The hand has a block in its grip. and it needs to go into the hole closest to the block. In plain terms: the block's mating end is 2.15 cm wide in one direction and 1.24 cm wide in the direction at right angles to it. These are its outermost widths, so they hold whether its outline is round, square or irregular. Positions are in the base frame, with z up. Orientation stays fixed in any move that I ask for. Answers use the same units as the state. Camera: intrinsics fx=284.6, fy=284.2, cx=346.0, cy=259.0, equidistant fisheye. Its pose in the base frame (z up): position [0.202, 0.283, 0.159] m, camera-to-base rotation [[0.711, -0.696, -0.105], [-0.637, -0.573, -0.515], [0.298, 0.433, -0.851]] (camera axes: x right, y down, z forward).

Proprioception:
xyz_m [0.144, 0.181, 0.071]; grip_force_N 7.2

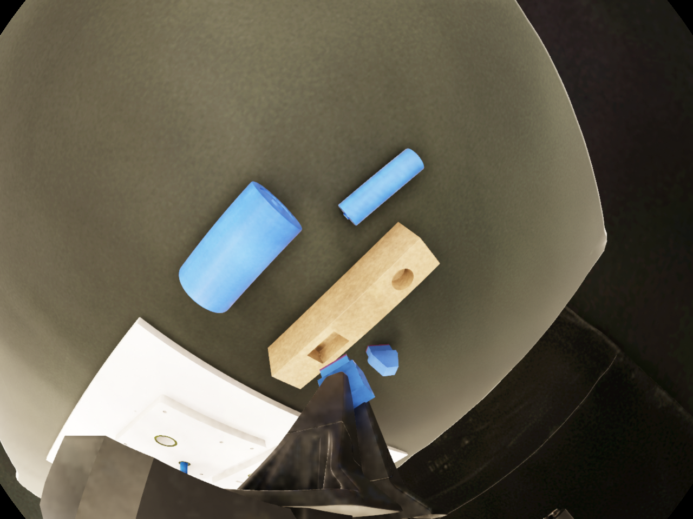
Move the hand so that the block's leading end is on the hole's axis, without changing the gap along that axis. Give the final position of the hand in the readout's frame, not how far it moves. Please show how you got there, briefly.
Now at [0.144, 0.181, 0.071]
Move by [-0.002, -0.001, 0.000]
x: 0.144 - 0.002 = 0.142
y: 0.181 - 0.001 = 0.180
z: 0.071 + 0.000 = 0.071
Final answer: [0.142, 0.180, 0.071]
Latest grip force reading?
7.2 N
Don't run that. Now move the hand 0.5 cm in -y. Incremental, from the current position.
[0.000, -0.005, 0.000]
